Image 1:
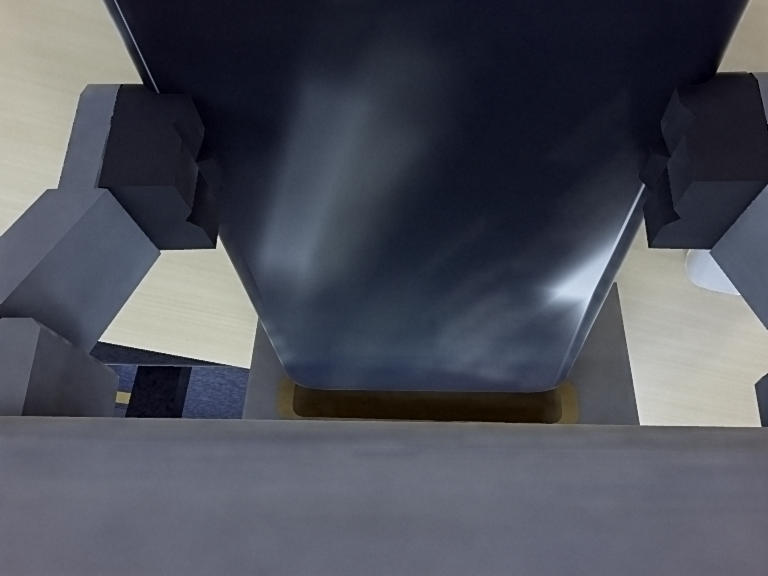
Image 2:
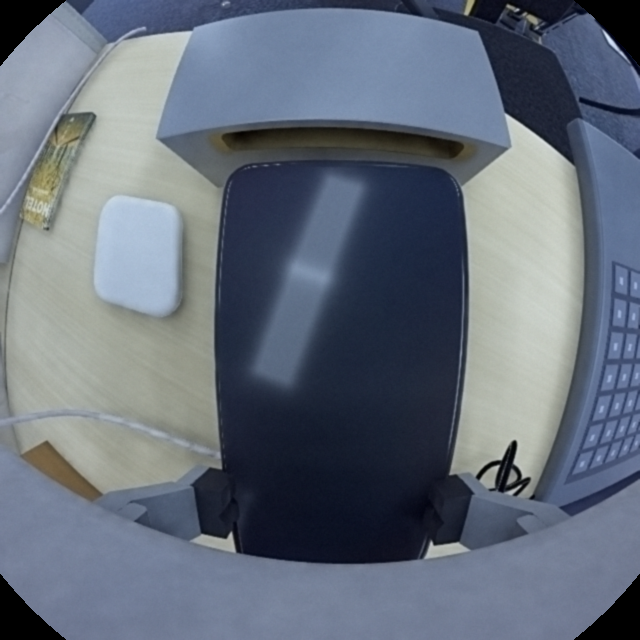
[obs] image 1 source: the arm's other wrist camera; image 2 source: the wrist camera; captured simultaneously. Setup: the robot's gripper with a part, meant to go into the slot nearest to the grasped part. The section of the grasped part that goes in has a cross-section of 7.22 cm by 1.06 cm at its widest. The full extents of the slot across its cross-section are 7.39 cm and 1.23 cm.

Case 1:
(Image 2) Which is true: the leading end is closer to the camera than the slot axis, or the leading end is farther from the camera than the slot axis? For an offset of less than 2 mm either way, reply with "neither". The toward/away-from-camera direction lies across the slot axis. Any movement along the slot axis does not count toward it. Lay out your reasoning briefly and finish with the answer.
Image 2: leading end at (343, 164), slot at (343, 137)
Image 1: leading end at (425, 375), slot at (426, 399)
Let g be the gap along the axis, d the offset away from image 2's camera, and s the offset to the right in image 2
s ≈ 0.3 mm
In image 2 it looks 8.3 mm out along the axis: 0.86 g + 0.52 d = 8.3
In image 1 it looks 6.3 mm out along the axis: 0.4 g + 0.92 d - 0.04 s = 6.3
Solving: g = 7.5 mm, d = 3.6 mm
Answer: farther
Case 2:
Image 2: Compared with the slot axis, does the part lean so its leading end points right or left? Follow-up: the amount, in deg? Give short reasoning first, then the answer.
Leading end at (343, 164)
50 mm back along its center line: (342, 331)
If it were straight, that would be at (337, 329)
The difference has a component of 4.8 px right
At about 3.56 px/mm, that's 4.8 / 3.56 = 1.3 mm
Its back end leans asin(1.3 / 50) = 1° that way, so its leading end points left
Answer: 1 degree left
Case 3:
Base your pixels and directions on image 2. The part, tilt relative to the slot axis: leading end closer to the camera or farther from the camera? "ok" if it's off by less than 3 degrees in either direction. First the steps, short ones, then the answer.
If it were straight, the part would be seen about 64° from end-on
It's seen about 60° from end-on
Its back end leans 64 - 60 = 4° closer to the camera, so its leading end points farther from the camera
Answer: farther
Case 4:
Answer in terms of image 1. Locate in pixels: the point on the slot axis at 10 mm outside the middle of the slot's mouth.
(426, 383)
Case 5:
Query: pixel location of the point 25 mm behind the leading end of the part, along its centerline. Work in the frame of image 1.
(425, 337)
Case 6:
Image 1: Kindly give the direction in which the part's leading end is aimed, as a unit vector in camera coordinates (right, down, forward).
[0.06, 0.47, 0.88]
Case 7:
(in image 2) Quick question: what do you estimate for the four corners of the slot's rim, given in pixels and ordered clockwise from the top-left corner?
(217, 134), (468, 144), (453, 160), (231, 151)
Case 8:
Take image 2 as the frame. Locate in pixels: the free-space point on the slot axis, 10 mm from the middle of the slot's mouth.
(342, 166)
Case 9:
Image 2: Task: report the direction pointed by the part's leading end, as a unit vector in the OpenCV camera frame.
[0.02, -1.00, -0.02]
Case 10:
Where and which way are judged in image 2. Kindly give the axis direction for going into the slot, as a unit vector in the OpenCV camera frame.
[0.04, -0.99, -0.10]
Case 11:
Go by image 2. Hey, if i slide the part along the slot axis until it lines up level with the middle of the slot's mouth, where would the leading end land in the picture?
(344, 143)
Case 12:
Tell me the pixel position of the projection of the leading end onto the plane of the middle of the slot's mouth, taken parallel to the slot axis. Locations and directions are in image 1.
(425, 387)
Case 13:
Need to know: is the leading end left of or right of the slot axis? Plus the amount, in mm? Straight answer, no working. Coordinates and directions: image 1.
0.4 mm left
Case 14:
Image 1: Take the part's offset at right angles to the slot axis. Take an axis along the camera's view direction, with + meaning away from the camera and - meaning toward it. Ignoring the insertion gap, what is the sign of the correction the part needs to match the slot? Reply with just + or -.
-
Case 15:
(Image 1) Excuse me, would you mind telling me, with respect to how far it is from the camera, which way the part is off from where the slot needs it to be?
Too far from the camera
